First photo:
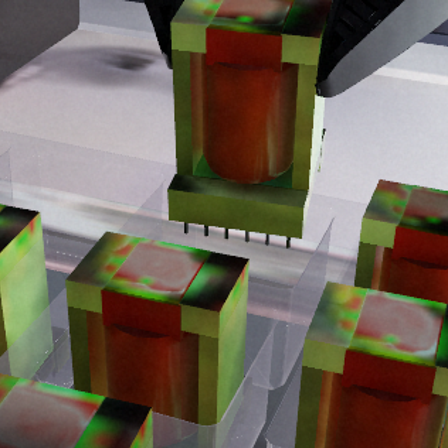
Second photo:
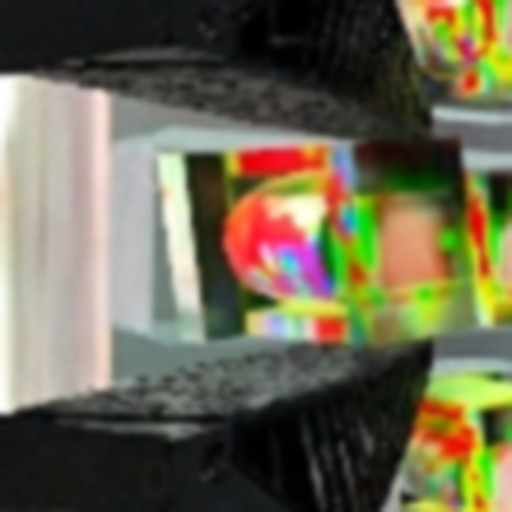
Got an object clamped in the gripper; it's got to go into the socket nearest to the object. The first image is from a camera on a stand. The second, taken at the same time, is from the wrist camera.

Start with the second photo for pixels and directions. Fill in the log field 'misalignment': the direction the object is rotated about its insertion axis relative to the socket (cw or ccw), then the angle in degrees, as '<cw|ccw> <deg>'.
ccw 8

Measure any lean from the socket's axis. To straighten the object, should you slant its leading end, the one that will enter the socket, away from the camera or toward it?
away

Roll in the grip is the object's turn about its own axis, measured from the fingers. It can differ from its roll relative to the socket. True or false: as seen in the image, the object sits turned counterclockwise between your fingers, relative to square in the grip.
True

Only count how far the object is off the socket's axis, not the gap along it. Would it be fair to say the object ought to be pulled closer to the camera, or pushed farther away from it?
pushed

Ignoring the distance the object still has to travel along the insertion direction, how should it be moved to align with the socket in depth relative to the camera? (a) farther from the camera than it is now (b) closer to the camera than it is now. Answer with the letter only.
a

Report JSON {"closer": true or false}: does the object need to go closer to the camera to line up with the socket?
{"closer": false}
